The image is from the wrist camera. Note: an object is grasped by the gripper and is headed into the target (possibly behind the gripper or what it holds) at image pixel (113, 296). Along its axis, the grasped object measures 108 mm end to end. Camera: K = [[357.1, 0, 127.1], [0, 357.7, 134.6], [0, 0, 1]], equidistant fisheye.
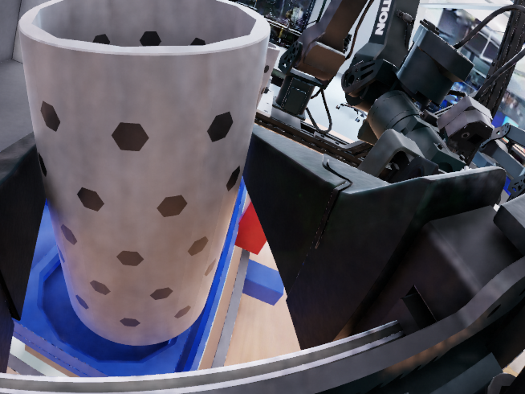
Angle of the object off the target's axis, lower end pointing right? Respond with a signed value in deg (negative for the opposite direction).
12

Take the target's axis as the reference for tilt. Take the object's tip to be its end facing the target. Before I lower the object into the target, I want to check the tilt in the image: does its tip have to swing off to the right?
No

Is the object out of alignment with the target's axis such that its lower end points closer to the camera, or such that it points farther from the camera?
farther

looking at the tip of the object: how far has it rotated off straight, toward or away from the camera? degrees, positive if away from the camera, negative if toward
+10°

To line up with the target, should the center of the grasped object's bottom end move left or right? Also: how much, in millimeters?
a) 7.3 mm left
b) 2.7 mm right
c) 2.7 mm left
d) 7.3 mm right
a

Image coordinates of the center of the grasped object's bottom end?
[138, 282]

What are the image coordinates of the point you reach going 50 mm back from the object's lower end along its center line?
[140, 196]

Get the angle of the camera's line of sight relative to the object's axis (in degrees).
33 deg

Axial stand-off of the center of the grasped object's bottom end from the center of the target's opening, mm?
13.5 mm

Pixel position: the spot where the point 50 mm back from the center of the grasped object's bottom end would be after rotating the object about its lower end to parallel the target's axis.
[178, 190]

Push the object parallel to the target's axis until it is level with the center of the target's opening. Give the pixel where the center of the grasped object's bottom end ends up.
[130, 300]

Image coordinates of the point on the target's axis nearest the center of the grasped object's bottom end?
[121, 278]

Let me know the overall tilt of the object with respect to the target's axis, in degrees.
16 deg
